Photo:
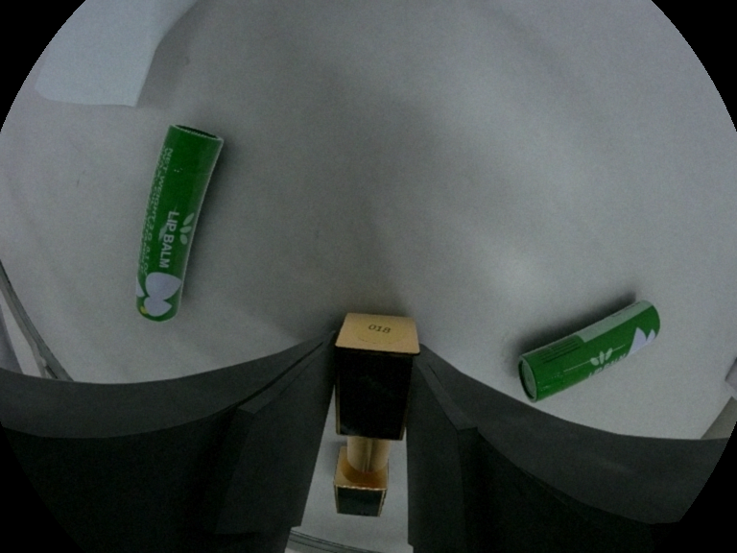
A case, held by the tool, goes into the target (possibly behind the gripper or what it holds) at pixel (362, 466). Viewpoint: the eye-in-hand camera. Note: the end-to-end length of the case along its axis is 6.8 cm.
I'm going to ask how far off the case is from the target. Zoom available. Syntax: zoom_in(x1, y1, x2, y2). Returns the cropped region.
zoom_in(270, 330, 450, 510)
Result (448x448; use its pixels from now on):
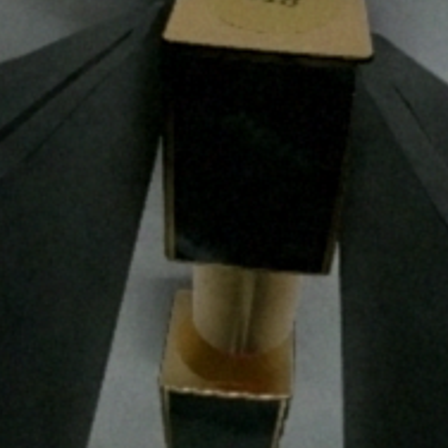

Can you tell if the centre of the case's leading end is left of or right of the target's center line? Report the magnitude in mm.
right, 1.9 mm

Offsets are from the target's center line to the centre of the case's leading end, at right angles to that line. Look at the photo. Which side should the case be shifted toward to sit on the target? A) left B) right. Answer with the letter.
A

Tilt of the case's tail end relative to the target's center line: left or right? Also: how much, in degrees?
0°

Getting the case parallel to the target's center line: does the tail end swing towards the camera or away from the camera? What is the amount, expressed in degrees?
towards, 2°
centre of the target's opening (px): (230, 341)
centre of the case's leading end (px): (242, 331)
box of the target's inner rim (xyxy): [176, 300, 283, 385]
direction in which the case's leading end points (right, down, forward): [-0.06, 0.96, 0.28]
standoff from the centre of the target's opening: 4.5 mm
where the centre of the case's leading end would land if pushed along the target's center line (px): (240, 343)
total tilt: 2°
